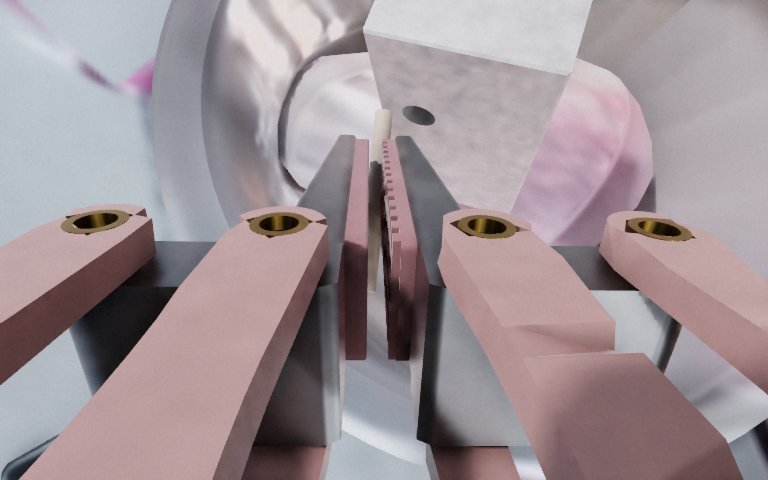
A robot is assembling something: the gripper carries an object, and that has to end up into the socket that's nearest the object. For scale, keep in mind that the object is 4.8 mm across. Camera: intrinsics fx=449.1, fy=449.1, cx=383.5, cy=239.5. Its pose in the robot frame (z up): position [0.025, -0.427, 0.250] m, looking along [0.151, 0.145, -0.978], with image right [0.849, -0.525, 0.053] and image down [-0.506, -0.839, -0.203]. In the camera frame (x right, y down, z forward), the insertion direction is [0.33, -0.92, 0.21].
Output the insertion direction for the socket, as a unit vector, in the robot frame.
[0.78, 0.63, 0.00]

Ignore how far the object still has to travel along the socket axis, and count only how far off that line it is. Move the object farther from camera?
Yes

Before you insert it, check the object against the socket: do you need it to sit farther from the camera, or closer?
Farther

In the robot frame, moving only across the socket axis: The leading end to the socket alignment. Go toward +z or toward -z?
-z

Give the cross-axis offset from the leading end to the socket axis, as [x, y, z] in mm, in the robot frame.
[5.4, -6.7, -9.2]

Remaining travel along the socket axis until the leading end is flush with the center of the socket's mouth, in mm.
8 mm

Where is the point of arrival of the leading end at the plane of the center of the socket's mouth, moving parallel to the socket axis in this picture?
(393, 89)

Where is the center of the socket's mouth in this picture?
(418, 115)

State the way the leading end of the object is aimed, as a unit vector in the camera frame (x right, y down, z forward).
[0.09, -0.98, 0.20]

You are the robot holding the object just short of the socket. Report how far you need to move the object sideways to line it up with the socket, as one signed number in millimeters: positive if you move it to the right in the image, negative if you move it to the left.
+9 mm

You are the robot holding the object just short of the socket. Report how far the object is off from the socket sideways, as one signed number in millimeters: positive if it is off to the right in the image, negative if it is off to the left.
-9 mm

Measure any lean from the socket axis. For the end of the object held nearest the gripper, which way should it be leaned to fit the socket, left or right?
left

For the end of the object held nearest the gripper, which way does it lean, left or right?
right

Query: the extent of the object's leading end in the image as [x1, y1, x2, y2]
[375, 108, 392, 117]

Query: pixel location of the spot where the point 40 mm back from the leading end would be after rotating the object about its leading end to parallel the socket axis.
(331, 250)

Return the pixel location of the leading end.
(383, 113)
